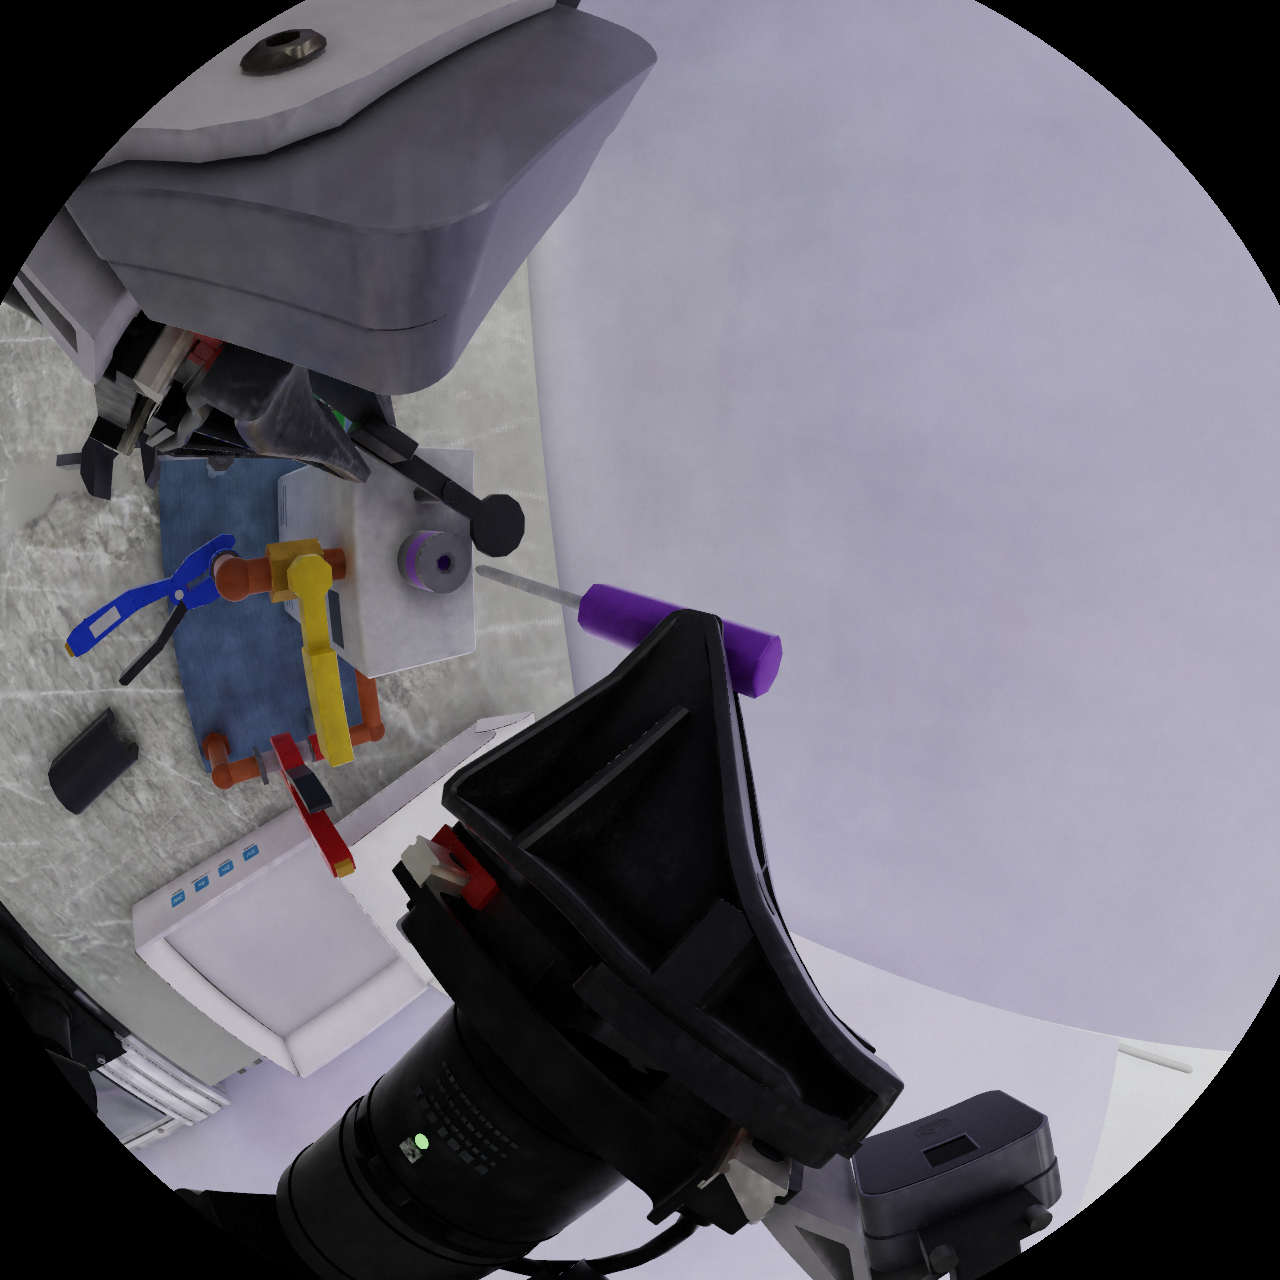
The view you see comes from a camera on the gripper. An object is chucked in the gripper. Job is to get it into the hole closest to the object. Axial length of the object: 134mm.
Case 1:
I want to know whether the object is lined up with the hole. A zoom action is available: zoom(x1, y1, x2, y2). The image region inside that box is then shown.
zoom(410, 520, 520, 630)
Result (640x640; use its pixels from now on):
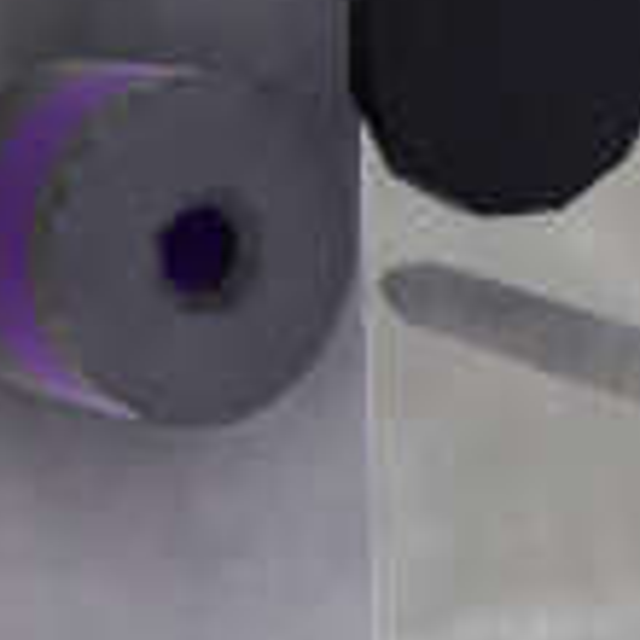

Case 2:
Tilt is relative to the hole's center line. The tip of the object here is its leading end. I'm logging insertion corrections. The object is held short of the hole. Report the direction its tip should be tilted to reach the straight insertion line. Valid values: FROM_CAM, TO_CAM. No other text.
FROM_CAM

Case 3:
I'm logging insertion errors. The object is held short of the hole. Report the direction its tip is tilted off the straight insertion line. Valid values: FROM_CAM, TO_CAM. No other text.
TO_CAM

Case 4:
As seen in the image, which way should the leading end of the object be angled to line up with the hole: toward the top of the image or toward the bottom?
bottom

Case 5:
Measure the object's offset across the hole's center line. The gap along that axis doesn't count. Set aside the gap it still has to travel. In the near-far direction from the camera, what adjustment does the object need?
Move it nearer the camera.

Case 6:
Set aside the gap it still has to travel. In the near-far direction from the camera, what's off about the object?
It's too far from the camera.

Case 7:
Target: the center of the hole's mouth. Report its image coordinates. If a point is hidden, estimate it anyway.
(208, 251)

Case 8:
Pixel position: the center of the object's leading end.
(393, 284)

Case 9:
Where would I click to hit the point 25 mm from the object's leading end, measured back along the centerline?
(595, 351)

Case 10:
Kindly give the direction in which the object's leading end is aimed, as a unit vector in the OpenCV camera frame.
[-0.78, -0.28, 0.56]

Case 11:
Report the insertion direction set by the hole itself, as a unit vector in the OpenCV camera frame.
[-0.78, -0.21, 0.59]

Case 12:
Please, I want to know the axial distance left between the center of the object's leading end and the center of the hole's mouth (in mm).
18.3 mm

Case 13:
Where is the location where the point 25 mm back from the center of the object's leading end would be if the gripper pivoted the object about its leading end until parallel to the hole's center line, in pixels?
(593, 321)

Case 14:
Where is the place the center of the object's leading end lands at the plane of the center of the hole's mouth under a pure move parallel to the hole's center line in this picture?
(269, 261)

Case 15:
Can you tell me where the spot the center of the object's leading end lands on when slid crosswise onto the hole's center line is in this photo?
(329, 273)
